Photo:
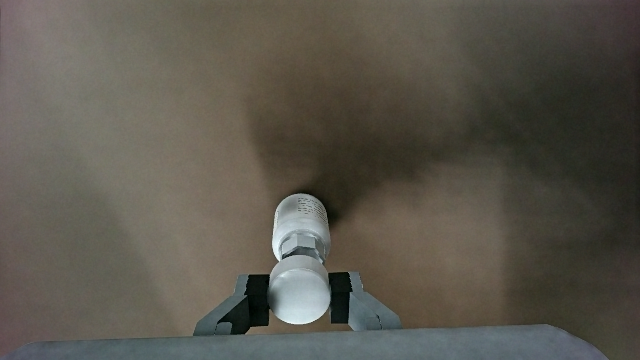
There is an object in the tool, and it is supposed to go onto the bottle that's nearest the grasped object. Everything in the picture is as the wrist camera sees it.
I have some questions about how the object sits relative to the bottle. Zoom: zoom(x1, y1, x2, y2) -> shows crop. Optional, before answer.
zoom(260, 230, 360, 330)
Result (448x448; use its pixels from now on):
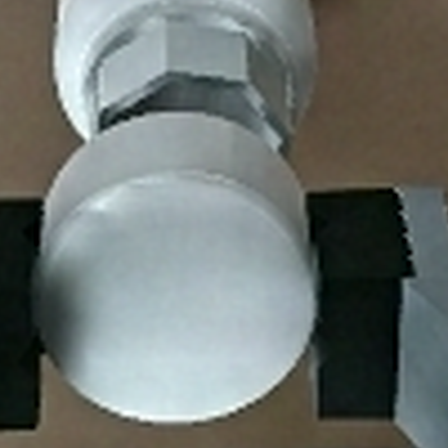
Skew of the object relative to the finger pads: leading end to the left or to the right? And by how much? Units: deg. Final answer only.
0°
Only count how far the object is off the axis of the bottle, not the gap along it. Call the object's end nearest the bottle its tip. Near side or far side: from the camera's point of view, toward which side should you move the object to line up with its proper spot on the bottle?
Near side
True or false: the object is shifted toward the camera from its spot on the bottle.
False
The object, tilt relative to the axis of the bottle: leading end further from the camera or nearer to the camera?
Further
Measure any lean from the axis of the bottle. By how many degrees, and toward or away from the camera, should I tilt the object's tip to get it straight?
7 degrees, toward the camera.
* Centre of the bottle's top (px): x=190, y=157
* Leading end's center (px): x=176, y=230
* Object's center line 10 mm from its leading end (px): x=176, y=282
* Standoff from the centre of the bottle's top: 0.010 m
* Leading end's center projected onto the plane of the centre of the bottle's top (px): x=175, y=172
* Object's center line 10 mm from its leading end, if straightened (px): x=177, y=292
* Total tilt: 7°
